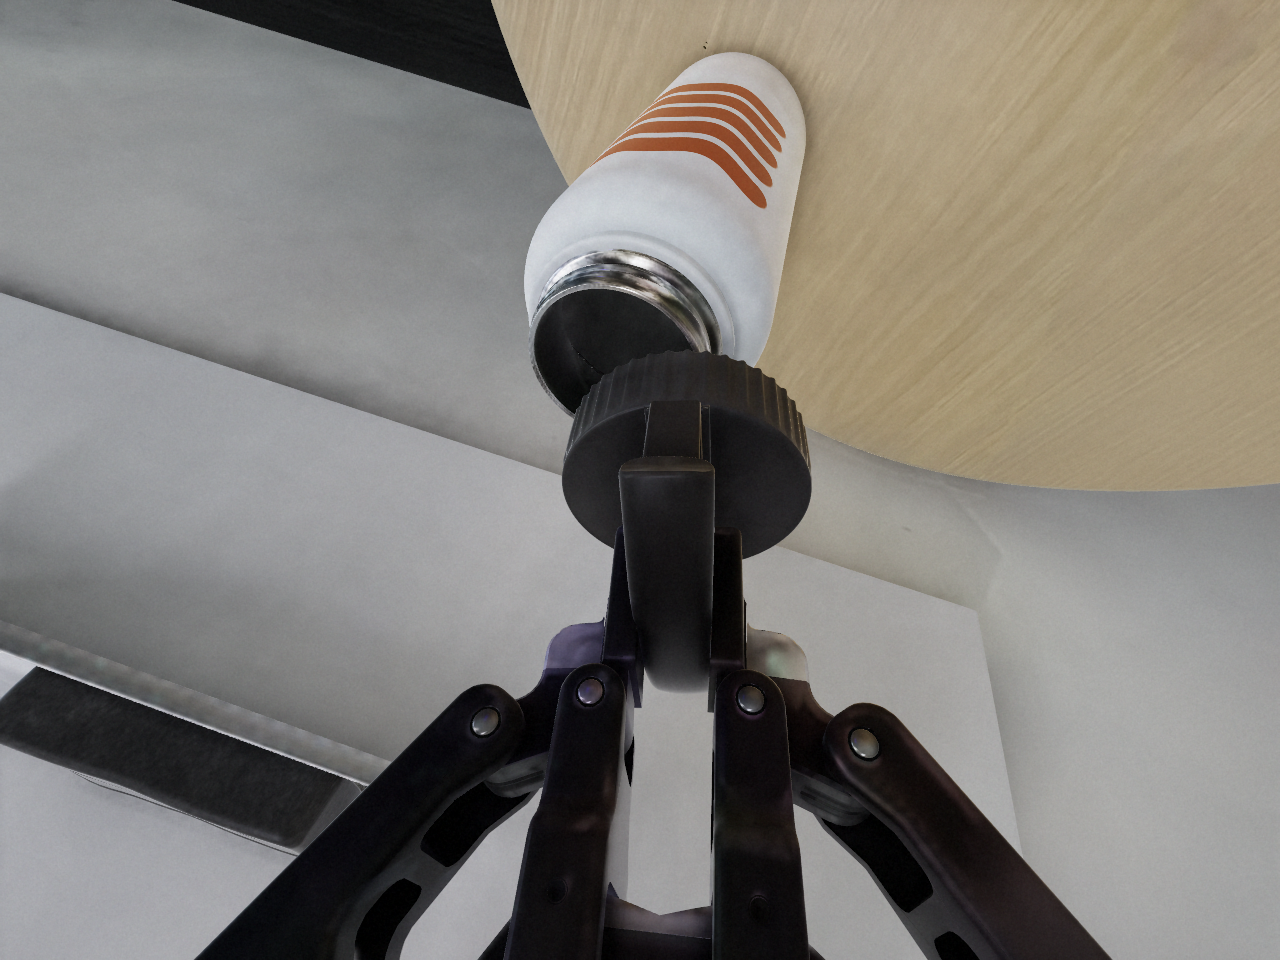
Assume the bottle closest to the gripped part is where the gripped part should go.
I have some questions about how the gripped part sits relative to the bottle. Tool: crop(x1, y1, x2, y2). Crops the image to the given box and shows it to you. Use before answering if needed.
crop(410, 130, 1080, 800)
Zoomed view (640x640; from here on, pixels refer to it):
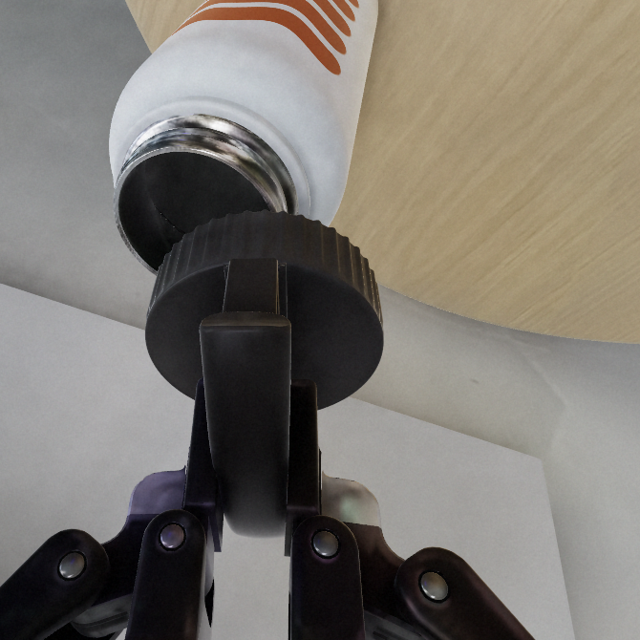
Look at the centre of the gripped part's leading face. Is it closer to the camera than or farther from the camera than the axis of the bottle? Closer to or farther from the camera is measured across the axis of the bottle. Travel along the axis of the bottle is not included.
Farther
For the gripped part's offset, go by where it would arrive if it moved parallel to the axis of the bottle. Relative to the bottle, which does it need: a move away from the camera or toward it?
toward
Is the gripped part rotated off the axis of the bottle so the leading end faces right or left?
Left
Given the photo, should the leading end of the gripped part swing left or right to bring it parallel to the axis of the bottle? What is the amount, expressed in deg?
9 degrees right
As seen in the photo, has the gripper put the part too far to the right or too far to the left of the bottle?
It has put it too far to the right.
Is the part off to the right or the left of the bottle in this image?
The right
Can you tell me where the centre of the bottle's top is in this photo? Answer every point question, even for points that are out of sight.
[194, 230]
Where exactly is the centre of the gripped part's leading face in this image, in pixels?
[263, 302]
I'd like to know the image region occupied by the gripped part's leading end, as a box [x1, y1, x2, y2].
[156, 208, 377, 371]
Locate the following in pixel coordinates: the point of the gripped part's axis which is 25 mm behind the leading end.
[260, 364]
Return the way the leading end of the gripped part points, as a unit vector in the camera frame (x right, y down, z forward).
[0.09, -0.74, 0.67]
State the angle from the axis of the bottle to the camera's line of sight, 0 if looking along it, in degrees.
40
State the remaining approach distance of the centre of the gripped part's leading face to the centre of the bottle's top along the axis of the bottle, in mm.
16.5 mm
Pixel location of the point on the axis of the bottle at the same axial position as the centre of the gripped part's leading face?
[178, 261]
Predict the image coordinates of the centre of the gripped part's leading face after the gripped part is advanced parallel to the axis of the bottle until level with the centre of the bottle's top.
[273, 269]
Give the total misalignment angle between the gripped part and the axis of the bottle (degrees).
10
